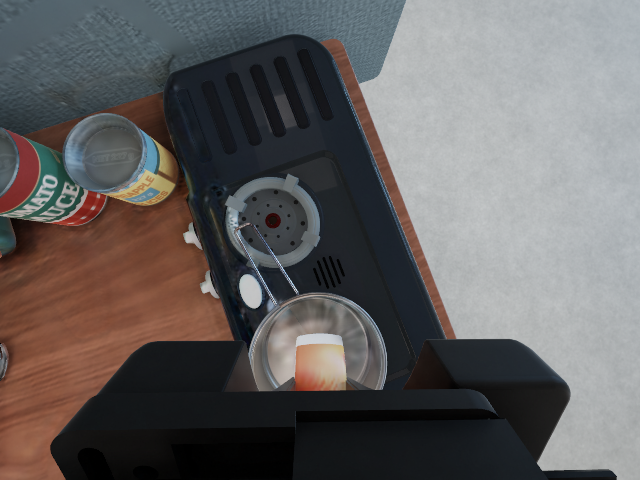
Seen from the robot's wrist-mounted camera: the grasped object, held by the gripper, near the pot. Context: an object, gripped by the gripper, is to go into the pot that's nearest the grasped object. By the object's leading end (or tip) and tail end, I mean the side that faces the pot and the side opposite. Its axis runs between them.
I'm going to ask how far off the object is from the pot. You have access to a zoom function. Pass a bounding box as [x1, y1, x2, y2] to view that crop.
[190, 200, 470, 480]
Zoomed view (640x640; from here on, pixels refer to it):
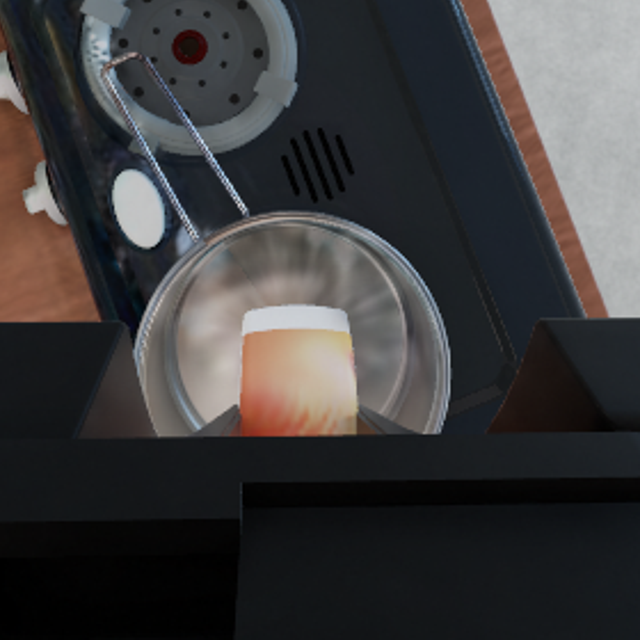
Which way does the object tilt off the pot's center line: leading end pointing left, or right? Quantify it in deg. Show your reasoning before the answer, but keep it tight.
Leading end at x=295, y=413
10 mm back along its center line: x=296, y=434
If it were straight, that would be at x=296, y=432
The difference has a component of 0.2 px right
At about 4.02 px/mm, that's 0.2 / 4.02 = 0.0 mm
Its tail end leans asin(0.0 / 10) = 0° that way
Final answer: 0°
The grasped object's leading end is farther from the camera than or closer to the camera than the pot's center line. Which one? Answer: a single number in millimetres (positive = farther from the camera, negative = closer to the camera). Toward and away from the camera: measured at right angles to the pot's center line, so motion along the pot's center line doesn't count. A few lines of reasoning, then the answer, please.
Leading end at x=295, y=413, pot at x=293, y=374
Gap along the axis ≈ 24.4 mm
Pushed straight in, it lands at x=293, y=376
Its miss has a component of 1.8 px farther from the camera
Scale that way ≈ 3.37 px/mm
Offset = 1.8 / 3.37 = 0.5 mm
Final answer: 0.5
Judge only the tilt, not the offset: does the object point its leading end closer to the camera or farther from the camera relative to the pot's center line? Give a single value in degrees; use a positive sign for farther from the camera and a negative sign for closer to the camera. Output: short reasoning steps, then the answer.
If it were straight, the object would be seen about 24° from end-on
It's seen about 27° from end-on
Its tail end leans 27 - 24 = 3° farther from the camera, so its leading end points closer to the camera
Final answer: -3
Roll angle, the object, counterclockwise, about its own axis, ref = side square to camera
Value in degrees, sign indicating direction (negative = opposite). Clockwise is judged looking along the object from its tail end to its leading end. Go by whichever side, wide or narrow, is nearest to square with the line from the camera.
-3
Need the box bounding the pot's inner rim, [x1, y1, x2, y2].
[143, 221, 442, 533]
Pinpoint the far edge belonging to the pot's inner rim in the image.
x=301, y=533
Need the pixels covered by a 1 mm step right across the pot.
3.3
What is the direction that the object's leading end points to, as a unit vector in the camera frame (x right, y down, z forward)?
[-0.03, 0.03, 1.00]
